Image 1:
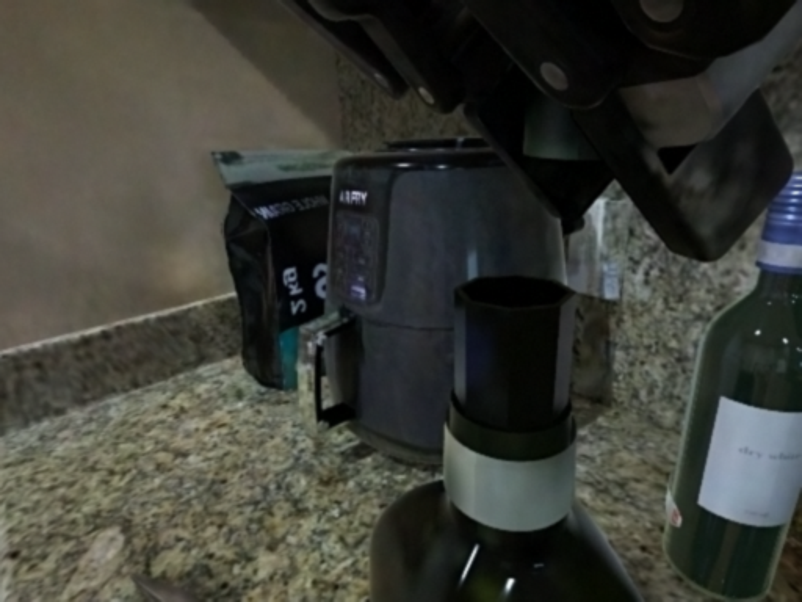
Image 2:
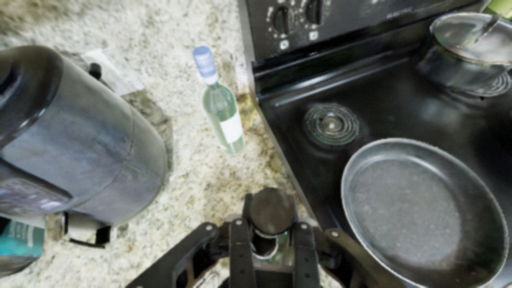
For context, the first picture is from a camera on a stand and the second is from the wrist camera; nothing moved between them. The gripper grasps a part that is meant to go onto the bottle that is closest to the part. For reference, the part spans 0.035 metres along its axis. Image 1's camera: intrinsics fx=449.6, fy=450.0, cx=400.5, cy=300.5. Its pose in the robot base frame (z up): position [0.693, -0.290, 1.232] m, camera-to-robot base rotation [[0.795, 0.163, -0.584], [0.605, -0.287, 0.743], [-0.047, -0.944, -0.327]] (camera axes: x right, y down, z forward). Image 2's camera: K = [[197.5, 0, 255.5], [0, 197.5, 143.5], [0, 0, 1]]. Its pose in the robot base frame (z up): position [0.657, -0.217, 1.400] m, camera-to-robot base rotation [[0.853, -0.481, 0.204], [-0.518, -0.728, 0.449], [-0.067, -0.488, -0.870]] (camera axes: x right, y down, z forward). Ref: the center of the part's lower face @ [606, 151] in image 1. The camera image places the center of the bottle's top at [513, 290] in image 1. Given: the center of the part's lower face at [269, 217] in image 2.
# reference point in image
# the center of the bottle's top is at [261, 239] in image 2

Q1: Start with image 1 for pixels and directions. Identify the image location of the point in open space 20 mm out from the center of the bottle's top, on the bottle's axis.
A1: [517, 194]
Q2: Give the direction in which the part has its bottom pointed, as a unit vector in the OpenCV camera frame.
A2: [0.04, 0.92, 0.38]
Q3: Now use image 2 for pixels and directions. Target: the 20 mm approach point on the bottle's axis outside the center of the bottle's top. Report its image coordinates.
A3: [260, 237]
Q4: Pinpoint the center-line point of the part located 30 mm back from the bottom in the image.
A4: [271, 211]
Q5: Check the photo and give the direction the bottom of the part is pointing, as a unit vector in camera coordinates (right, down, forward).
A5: [0.01, 0.47, 0.88]
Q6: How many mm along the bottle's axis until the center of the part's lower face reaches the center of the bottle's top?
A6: 27.4 mm
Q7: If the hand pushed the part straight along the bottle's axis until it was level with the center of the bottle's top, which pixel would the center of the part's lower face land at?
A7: [269, 222]
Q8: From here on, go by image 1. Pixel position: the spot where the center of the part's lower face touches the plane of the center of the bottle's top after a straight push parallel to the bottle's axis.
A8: [593, 289]
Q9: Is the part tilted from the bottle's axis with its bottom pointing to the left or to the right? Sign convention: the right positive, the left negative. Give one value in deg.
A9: -1.2
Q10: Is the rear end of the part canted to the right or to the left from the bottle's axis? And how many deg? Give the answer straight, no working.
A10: right, 1.2°
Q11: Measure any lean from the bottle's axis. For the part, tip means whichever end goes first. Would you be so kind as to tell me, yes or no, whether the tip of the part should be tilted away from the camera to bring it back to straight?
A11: No
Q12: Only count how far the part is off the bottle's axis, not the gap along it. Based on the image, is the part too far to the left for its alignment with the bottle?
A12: No
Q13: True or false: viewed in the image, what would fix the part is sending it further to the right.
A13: False
